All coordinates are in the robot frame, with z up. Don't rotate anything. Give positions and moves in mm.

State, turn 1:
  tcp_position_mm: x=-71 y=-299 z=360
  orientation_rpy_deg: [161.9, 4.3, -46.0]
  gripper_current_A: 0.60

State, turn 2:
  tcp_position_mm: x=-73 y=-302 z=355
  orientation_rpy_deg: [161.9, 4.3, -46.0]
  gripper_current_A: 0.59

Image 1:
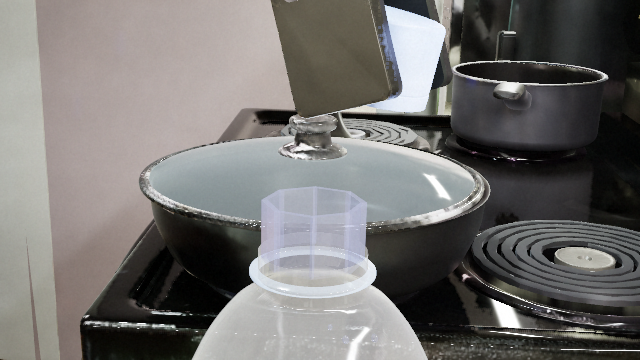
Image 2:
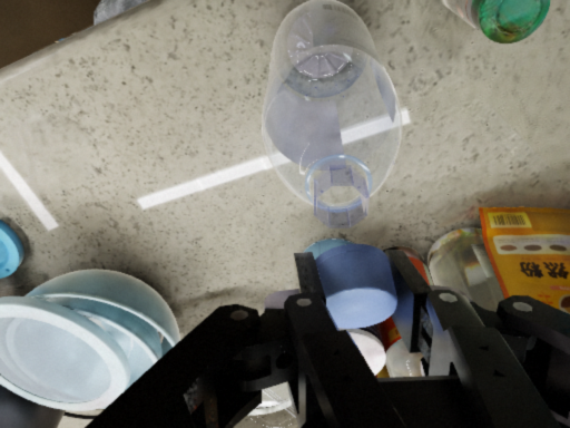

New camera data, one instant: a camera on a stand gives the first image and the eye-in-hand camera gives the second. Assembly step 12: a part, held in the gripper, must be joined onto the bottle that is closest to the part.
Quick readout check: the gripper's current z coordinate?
355 mm
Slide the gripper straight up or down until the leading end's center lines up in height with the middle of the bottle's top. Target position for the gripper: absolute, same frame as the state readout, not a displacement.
x=-73 y=-302 z=328
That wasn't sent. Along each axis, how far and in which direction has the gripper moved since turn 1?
x=-2 y=-3 z=-5
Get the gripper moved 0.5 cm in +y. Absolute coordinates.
x=-73 y=-297 z=355
